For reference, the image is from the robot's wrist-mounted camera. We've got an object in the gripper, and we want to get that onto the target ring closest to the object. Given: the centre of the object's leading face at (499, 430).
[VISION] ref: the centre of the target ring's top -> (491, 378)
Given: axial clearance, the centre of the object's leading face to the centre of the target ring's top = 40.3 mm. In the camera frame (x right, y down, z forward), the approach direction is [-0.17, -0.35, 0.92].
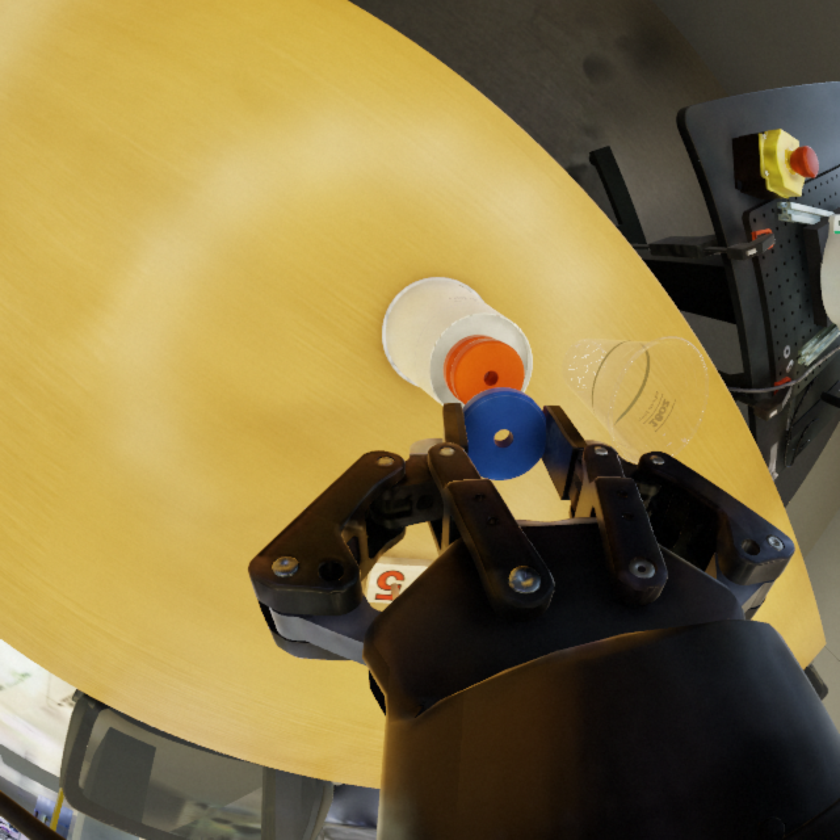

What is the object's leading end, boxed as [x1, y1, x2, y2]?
[454, 386, 543, 471]
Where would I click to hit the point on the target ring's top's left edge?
(454, 379)
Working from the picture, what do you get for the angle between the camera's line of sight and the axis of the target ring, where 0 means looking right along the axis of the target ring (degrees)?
24.9°
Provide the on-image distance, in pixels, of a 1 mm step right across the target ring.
1.9
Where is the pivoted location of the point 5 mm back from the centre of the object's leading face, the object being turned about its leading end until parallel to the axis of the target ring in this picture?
(503, 435)
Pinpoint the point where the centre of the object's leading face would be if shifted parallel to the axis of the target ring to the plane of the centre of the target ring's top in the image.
(471, 399)
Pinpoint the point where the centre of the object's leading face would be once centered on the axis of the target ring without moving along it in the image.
(523, 404)
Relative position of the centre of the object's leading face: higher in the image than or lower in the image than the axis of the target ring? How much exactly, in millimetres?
Lower, 11 mm
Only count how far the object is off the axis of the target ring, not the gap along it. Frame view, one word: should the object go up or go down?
up
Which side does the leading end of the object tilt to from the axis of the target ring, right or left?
Right
